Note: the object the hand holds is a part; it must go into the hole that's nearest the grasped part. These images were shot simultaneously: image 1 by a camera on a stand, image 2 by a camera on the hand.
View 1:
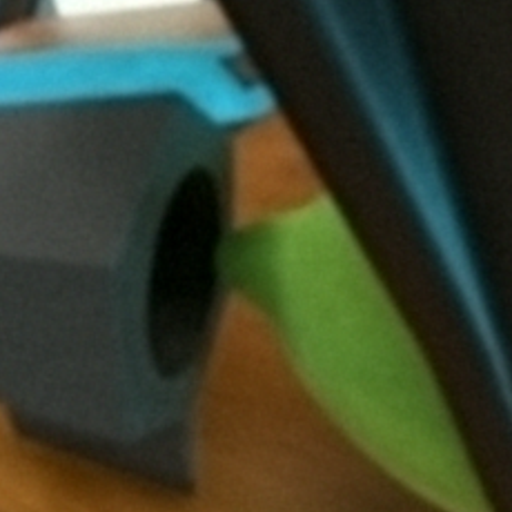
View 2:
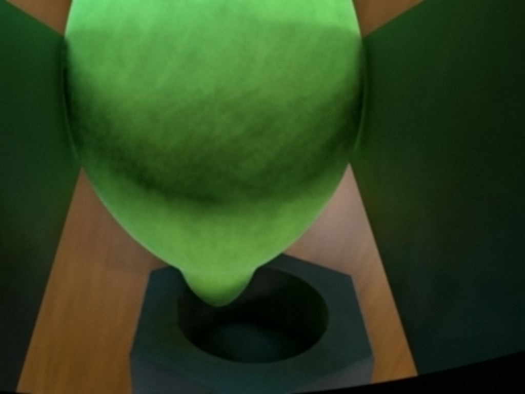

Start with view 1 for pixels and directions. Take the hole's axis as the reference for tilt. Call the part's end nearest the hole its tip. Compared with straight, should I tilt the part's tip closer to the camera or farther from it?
Farther from the camera.
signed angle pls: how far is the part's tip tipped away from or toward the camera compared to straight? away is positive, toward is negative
-6°
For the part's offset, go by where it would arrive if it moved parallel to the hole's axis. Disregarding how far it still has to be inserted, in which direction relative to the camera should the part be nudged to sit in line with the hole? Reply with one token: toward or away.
toward
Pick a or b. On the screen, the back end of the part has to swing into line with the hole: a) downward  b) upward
b
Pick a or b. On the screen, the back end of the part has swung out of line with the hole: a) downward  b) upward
a
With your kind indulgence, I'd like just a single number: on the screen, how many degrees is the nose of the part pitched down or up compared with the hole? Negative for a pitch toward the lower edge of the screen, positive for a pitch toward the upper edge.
+7°
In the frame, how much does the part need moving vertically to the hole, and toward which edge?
4 mm, toward the bottom edge
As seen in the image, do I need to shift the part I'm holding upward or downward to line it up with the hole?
downward
